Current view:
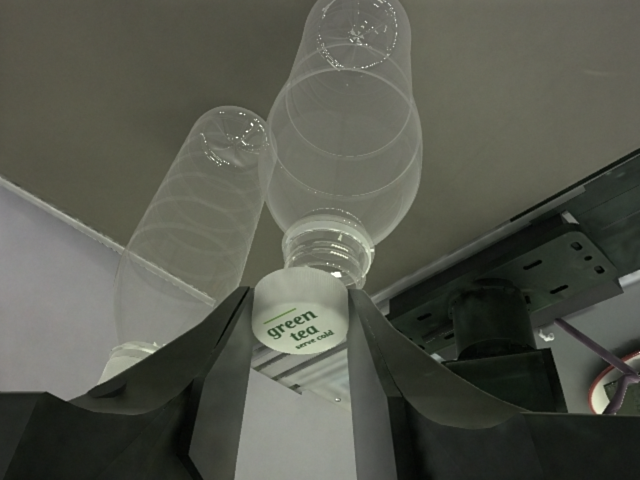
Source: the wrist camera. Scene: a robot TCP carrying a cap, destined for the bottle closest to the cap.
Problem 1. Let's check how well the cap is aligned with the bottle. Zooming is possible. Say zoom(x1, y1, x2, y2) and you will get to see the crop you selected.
zoom(180, 190, 380, 390)
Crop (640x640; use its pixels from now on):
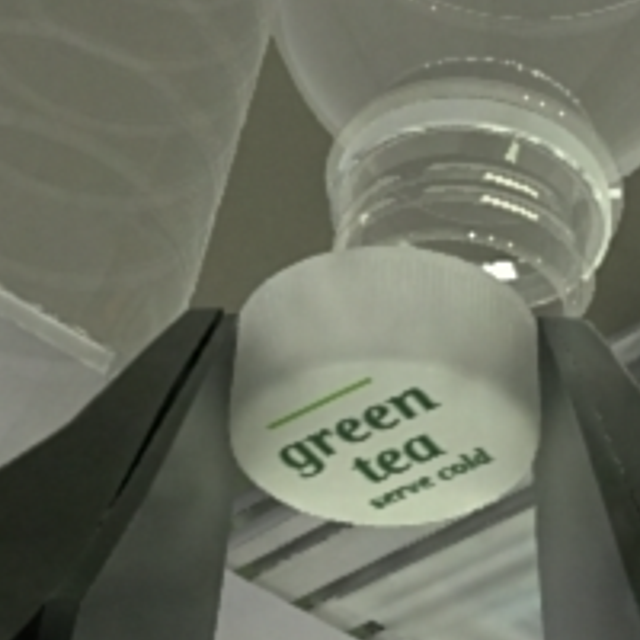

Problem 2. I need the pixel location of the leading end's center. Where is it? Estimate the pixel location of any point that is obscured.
[387, 344]

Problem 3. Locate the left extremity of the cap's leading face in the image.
[235, 334]

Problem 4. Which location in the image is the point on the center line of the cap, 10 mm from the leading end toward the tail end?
[384, 427]

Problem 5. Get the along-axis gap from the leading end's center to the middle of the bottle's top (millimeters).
3.1 mm

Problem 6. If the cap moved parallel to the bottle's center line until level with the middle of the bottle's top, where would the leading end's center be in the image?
[391, 320]

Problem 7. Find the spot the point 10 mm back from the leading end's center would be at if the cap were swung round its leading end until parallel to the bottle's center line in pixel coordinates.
[373, 426]

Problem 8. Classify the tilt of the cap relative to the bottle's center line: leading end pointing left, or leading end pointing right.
Left

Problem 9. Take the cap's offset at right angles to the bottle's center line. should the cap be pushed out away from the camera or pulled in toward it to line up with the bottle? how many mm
pulled in toward the camera, 2.7 mm

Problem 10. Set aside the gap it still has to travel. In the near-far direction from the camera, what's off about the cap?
It's too far from the camera.

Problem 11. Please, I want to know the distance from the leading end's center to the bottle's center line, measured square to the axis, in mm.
6.9 mm
